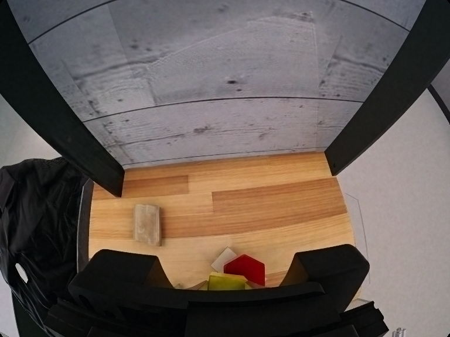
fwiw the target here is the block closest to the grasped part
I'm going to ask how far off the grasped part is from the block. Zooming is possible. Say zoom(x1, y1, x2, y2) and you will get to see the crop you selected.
zoom(130, 207, 260, 337)
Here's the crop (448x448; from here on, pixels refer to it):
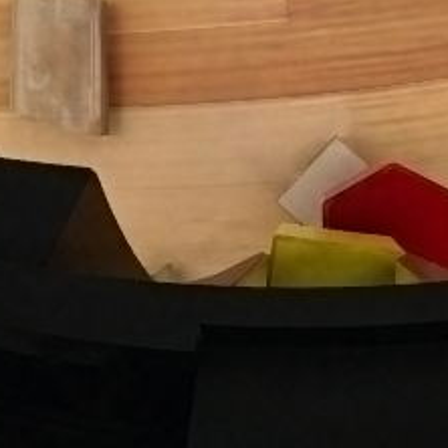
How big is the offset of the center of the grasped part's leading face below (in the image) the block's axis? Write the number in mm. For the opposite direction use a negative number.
11.2
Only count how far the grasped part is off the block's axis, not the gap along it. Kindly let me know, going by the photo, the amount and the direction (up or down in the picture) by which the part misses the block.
Down, 11.2 mm
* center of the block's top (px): (395, 239)
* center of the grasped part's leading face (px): (329, 283)
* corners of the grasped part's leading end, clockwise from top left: (281, 221), (393, 236), (377, 342), (265, 327)
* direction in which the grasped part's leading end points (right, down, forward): [0.00, 0.43, 0.90]
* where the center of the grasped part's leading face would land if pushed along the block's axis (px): (329, 281)
